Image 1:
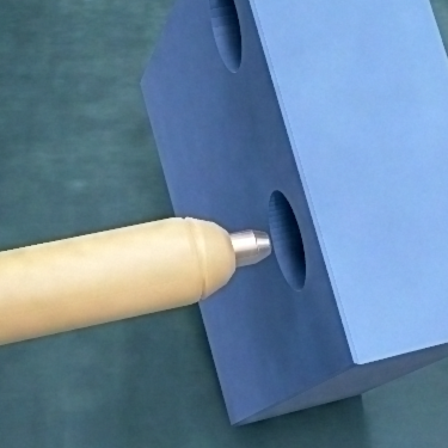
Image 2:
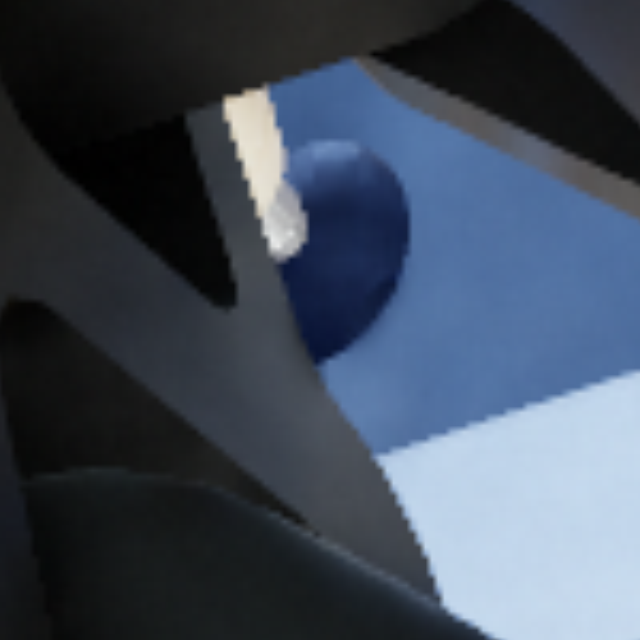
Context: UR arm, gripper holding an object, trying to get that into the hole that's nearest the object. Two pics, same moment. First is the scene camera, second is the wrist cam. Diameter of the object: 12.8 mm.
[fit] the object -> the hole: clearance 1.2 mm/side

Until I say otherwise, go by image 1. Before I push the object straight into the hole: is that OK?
Yes. It's lined up and straight, so guide it straight in.
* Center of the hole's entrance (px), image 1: x=286, y=240
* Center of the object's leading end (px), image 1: x=268, y=243
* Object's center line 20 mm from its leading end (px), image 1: x=137, y=270
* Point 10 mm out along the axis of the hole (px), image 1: x=222, y=255
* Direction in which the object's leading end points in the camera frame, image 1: [0.95, -0.18, 0.24]
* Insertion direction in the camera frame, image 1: [0.95, -0.20, 0.23]
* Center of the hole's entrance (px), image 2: x=308, y=252
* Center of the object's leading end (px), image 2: x=287, y=236
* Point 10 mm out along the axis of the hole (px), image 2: x=222, y=174
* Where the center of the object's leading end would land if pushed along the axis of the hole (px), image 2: x=311, y=258
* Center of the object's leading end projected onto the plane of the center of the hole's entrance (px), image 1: x=287, y=238
